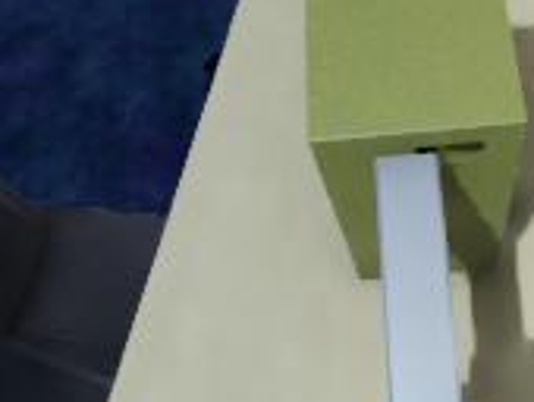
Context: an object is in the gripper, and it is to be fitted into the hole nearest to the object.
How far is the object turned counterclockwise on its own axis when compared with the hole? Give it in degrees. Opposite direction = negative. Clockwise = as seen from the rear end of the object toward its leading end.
-1
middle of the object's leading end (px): (406, 161)
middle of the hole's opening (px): (450, 154)
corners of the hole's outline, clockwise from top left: (415, 147), (485, 141), (483, 160), (416, 166)
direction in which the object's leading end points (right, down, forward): [-0.07, -0.92, 0.38]
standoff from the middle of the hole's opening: 1.0 mm
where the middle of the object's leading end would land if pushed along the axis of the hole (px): (406, 157)
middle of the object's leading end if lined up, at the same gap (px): (450, 158)
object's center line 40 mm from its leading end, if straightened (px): (425, 381)
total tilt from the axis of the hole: 4°
